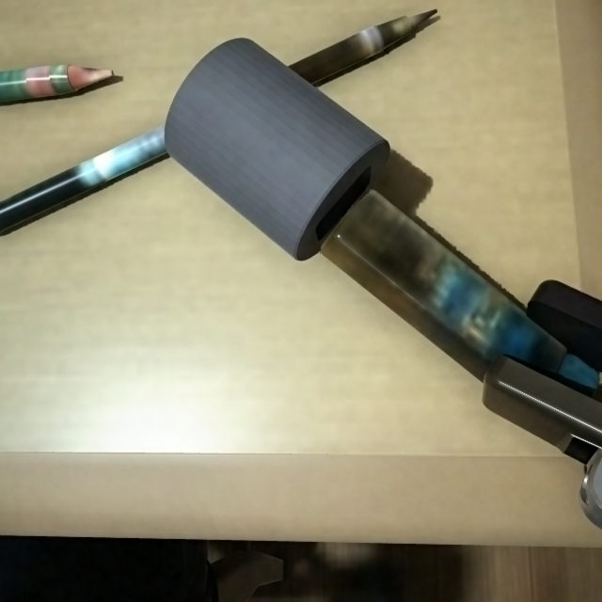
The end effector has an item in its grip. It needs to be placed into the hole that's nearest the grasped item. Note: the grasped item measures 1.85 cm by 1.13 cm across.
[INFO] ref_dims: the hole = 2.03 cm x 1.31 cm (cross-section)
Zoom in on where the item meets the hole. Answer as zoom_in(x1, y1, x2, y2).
zoom_in(230, 70, 560, 400)
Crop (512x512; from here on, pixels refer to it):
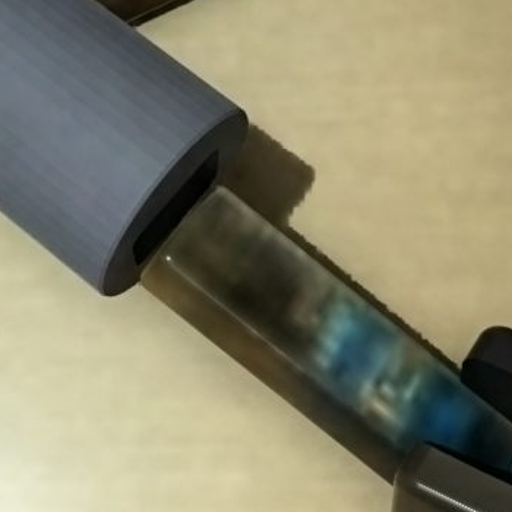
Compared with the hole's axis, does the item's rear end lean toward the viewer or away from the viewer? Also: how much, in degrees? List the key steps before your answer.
If it were straight, the item would be seen about 77° from end-on
It's seen about 91° from end-on
Its rear end leans 91 - 77 = 14° away from the viewer, so its leading end points toward the viewer
Answer: 14° away
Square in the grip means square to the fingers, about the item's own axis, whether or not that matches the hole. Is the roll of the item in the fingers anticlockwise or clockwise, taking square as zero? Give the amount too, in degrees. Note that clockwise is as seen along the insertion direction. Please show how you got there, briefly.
Across its leading end, its midline runs from (144, 269) to (203, 193)
Square in the fingers, that would run from (141, 273) to (208, 188)
So it's rolled about 12° clockwise
Answer: 12° clockwise
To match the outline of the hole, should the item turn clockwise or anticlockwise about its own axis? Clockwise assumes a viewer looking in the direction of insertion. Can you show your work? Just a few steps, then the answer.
Across its leading end, its midline runs from (144, 269) to (203, 193)
Matched to the hole, that would run from (139, 275) to (210, 185)
So it's rolled about 23° clockwise
Answer: anticlockwise
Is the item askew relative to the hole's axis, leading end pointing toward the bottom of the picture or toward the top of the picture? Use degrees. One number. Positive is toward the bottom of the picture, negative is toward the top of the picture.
-1
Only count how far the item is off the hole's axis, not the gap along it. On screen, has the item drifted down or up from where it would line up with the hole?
Down
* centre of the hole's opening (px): (176, 208)
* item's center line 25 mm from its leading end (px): (299, 329)
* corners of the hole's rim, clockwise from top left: (219, 144), (217, 176), (137, 268), (131, 244)
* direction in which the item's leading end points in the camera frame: [-0.78, -0.62, -0.05]
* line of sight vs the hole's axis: 77°
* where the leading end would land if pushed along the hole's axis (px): (164, 222)
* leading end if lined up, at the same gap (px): (186, 217)
